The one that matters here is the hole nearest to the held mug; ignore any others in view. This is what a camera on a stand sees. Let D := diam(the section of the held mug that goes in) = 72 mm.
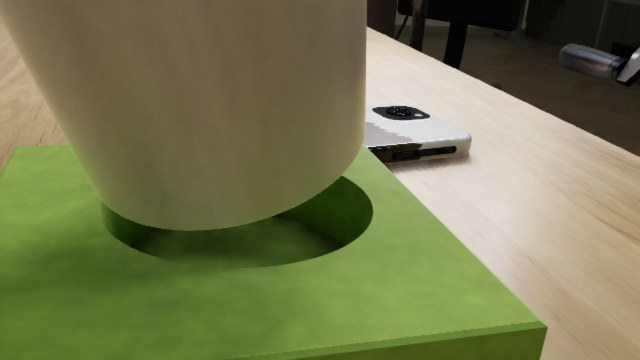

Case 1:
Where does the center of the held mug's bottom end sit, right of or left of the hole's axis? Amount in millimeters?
left, 2.7 mm

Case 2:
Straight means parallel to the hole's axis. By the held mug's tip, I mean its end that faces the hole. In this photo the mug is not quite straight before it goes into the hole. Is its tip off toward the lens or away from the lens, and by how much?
Away from the lens, 13.3°

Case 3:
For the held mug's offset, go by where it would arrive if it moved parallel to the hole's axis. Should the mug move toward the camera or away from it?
away

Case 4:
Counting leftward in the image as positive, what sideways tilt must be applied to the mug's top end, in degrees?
-12.1°

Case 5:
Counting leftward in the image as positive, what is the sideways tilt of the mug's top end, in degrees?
12.1°

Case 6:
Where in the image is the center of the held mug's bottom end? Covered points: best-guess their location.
(230, 143)

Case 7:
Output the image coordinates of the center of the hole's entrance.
(240, 199)

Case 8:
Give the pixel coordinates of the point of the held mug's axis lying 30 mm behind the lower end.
(203, 32)

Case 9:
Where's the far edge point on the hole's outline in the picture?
(240, 154)

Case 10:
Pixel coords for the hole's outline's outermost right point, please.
(370, 200)

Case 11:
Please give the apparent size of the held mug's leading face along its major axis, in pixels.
275 px

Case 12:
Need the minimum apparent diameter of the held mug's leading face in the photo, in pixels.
144 px

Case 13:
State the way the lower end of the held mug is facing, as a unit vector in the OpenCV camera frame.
[0.12, 0.80, 0.59]

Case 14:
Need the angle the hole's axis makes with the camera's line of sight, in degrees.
65.8 degrees

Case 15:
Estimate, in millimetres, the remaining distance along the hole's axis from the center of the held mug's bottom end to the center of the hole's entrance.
18.2 mm

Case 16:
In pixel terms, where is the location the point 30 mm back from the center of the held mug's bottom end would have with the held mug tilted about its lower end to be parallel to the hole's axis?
(231, 22)
